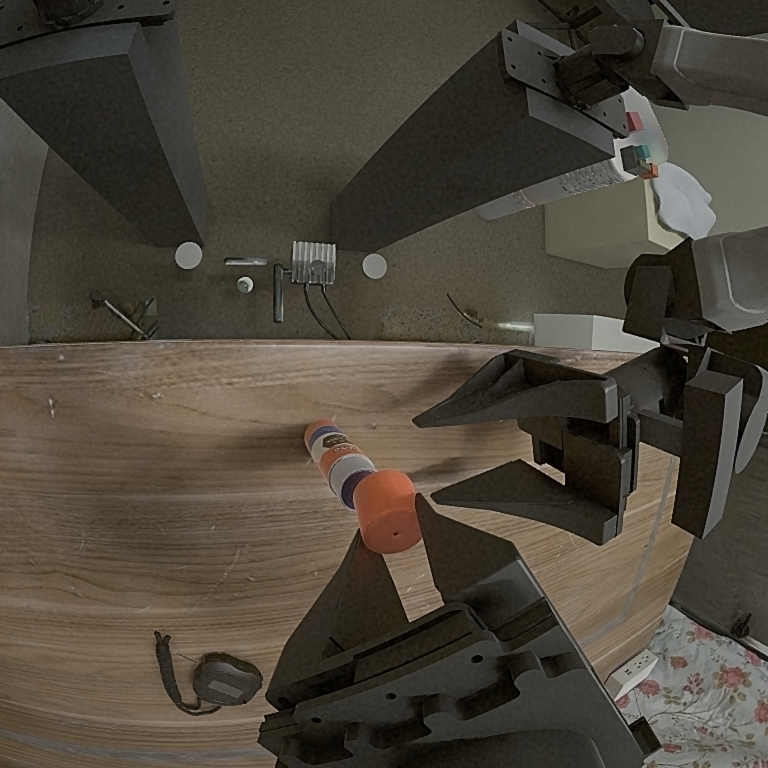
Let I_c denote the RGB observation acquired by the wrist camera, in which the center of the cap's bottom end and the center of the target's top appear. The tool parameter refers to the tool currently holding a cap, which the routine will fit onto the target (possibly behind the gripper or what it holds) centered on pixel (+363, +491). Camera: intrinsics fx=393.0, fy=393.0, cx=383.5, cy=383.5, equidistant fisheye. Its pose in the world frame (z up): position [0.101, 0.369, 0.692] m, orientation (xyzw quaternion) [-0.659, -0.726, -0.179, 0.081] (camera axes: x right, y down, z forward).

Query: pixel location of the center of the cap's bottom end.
(383, 494)
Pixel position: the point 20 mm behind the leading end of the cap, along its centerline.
(393, 525)
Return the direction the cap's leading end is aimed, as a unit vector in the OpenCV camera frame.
[-0.20, -0.42, 0.89]
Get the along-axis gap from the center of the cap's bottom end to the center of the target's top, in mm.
23 mm
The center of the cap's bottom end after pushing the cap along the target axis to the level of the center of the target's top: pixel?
(366, 475)
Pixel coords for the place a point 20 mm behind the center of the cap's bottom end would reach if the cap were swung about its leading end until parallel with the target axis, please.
(401, 514)
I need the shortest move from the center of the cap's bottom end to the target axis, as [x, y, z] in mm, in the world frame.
[8.6, -0.9, 0.0]
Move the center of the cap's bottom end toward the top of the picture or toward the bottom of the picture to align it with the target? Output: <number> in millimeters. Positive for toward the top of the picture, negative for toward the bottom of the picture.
-8
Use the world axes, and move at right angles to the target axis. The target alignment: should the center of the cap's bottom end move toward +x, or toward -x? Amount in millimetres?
+x, 9 mm
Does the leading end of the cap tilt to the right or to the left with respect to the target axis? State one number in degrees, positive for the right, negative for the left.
8
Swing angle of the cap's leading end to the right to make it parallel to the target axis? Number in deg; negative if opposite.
-8
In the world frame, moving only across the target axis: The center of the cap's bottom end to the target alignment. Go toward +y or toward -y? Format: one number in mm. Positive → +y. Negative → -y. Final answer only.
-1
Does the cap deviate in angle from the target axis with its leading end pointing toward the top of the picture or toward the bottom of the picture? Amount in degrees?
up, 16 degrees
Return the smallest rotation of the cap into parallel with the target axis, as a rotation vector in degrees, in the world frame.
[-7, -17, 0]
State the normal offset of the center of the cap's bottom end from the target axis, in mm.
9 mm
